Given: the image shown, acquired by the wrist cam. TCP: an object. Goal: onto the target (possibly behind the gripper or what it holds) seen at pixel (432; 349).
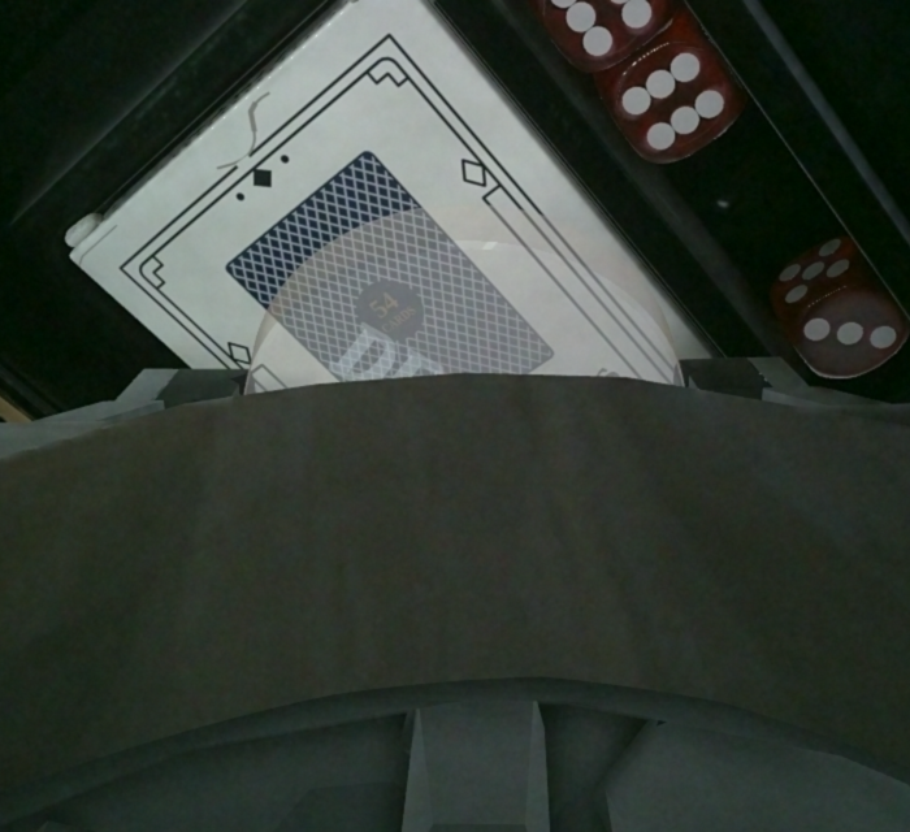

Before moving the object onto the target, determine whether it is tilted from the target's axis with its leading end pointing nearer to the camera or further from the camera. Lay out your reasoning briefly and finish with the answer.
Leading end at (465, 388)
10 mm back along its center line: (466, 433)
If it were straight, that would be at (458, 428)
The difference has a component of 4.4 px further from the camera
At about 5.98 px/mm, that's 4.4 / 5.98 = 0.7 mm
Its tail end leans asin(0.7 / 10) = 4° that way, so its leading end points nearer to the camera
So: Nearer

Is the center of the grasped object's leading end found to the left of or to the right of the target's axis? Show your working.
Leading end at (465, 388), target at (432, 349)
Gap along the axis ≈ 5.9 mm
Pushed straight on, it lands at (469, 367)
Its miss has a component of 39.2 px to the right
Scale that way ≈ 6.79 px/mm
Offset = 39.2 / 6.79 = 5.8 mm
So: Right

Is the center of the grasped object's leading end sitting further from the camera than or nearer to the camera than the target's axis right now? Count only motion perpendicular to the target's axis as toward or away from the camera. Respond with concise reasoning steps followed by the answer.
Leading end at (465, 388), target at (432, 349)
Gap along the axis ≈ 5.9 mm
Pushed straight on, it lands at (469, 367)
Its miss has a component of 9.7 px further from the camera
Scale that way ≈ 5.77 px/mm
Offset = 9.7 / 5.77 = 1.7 mm
So: Further

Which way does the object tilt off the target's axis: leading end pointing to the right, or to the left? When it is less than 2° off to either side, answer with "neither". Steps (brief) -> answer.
Leading end at (465, 388)
10 mm back along its center line: (466, 433)
If it were straight, that would be at (458, 428)
The difference has a component of 9.2 px to the right
At about 7.32 px/mm, that's 9.2 / 7.32 = 1.3 mm
Its tail end leans asin(1.3 / 10) = 7° that way, so its leading end points to the left
So: Left
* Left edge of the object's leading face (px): (252, 362)
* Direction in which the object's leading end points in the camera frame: [-0.04, -0.64, 0.77]
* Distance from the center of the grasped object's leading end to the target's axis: 6.0 mm
